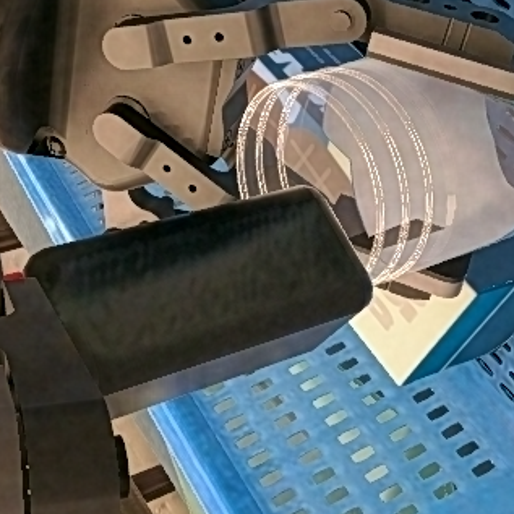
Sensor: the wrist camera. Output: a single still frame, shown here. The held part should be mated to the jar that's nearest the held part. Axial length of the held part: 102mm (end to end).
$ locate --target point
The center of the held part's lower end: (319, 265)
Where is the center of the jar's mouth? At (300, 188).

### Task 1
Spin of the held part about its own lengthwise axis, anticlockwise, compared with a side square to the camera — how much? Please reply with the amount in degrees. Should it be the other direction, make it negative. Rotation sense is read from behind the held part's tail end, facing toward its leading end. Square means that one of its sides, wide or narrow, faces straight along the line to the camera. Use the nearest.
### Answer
16
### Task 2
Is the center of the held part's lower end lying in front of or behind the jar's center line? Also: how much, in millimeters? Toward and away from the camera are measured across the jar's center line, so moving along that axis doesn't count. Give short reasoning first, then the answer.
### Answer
Leading end at (319, 265), jar at (300, 188)
Gap along the axis ≈ 2.3 mm
Pushed straight in, it lands at (327, 262)
Its miss has a component of 2.9 px toward the viewer
Scale that way ≈ 2.58 px/mm
Offset = 2.9 / 2.58 = 1.1 mm
So: in front, 1.1 mm
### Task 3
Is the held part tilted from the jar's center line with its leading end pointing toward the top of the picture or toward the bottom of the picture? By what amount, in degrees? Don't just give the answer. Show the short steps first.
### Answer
Leading end at (319, 265)
50 mm back along its center line: (131, 321)
If it were straight, that would be at (130, 322)
The difference has a component of 0.8 px toward the top of the picture
At about 4.98 px/mm, that's 0.8 / 4.98 = 0.2 mm
Its tail end leans asin(0.2 / 50) = 0° that way
So: 0 deg
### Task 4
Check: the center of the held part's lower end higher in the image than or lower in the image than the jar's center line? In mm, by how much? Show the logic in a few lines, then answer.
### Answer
Leading end at (319, 265), jar at (300, 188)
Gap along the axis ≈ 2.3 mm
Pushed straight in, it lands at (327, 262)
Its miss has a component of 78.8 px toward the bottom of the picture
Scale that way ≈ 4.37 px/mm
Offset = 78.8 / 4.37 = 18.0 mm
So: lower, 18.0 mm
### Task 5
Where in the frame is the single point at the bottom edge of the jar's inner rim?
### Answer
(333, 290)
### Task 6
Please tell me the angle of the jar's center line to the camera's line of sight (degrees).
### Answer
54 deg
